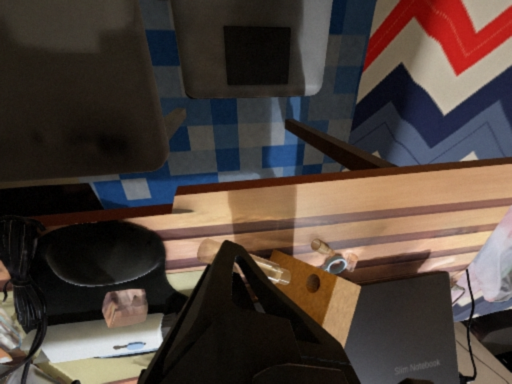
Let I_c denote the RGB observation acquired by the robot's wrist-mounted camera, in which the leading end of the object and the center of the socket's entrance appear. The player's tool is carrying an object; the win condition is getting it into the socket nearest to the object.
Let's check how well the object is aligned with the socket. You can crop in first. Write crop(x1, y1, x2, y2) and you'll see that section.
crop(230, 240, 330, 340)
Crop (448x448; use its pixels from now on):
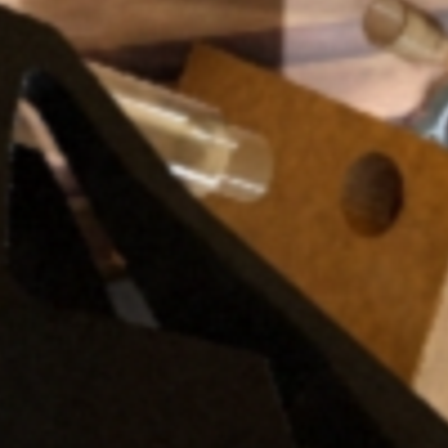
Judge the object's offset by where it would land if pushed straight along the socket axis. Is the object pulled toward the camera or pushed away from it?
pulled
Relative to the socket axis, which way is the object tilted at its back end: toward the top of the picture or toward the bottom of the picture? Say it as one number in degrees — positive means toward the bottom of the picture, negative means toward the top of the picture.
+1.1
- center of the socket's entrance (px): [371, 193]
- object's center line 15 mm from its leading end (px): [181, 143]
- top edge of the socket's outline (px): [381, 152]
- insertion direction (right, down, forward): [0.80, 0.45, 0.41]
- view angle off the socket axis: 43.0°
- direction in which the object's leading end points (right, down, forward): [0.79, 0.43, 0.43]
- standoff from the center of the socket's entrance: 30 mm
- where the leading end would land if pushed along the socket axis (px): [373, 214]
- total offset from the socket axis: 4 mm
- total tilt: 1.4°
